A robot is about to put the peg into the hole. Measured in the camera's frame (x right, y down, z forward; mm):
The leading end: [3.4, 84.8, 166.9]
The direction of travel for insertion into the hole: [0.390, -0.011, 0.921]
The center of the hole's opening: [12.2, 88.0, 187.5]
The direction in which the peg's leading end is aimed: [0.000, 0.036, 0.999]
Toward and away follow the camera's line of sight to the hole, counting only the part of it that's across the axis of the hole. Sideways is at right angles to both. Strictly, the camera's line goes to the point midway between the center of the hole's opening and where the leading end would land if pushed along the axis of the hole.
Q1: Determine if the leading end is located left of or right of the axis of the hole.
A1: left

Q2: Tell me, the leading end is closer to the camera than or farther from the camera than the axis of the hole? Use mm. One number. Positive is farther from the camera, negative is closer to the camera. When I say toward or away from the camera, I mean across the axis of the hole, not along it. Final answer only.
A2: -2.8

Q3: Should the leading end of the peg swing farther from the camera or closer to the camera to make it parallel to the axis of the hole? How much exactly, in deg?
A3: 16° closer

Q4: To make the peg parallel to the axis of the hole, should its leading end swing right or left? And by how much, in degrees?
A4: 17° right
